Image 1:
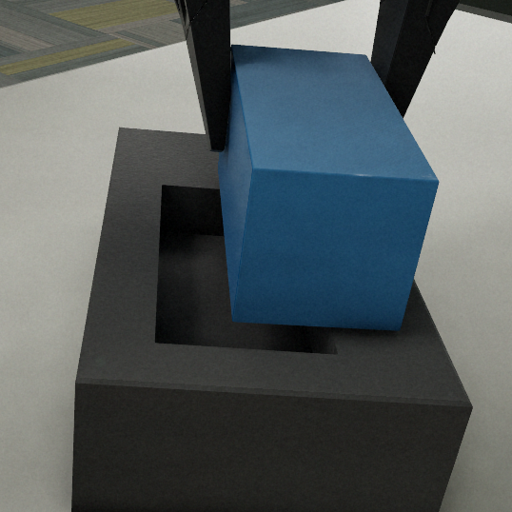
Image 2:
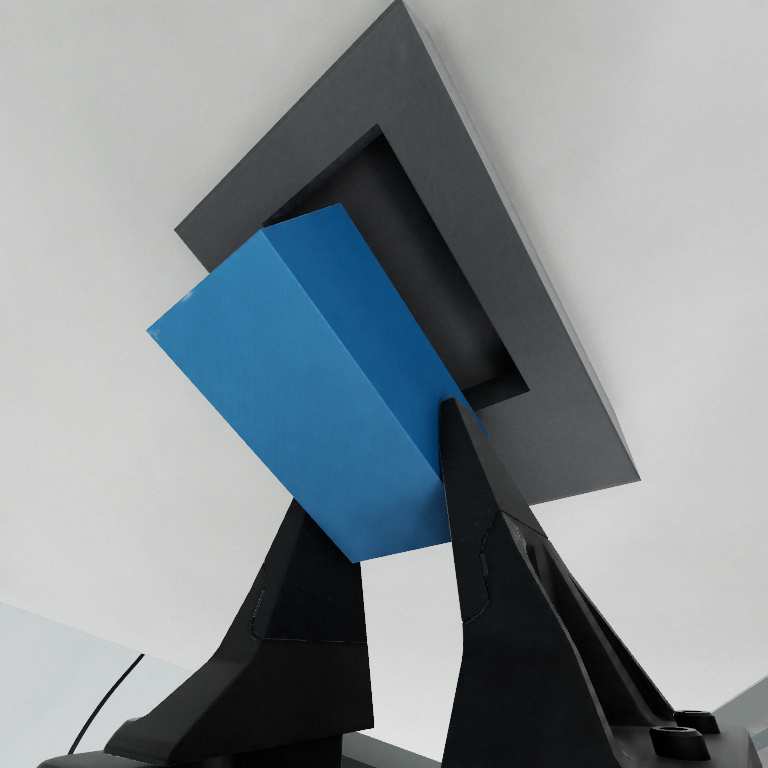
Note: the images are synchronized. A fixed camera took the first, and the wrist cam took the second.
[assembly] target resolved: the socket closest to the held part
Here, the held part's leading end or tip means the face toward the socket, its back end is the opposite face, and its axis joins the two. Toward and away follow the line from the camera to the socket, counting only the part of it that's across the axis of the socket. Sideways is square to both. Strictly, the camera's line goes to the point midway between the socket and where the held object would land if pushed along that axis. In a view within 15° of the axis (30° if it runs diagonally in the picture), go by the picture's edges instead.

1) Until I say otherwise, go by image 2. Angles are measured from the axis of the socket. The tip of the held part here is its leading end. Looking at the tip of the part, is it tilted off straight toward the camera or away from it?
Away
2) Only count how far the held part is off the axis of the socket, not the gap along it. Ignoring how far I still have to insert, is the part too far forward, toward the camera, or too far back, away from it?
It's too far back.
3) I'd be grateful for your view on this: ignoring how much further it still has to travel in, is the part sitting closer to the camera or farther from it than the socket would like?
farther
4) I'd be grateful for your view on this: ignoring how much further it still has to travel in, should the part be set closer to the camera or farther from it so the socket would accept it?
closer
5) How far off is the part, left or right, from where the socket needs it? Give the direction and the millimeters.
1 mm left
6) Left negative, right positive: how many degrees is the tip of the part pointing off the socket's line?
2°
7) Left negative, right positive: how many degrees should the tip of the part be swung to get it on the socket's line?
-2°
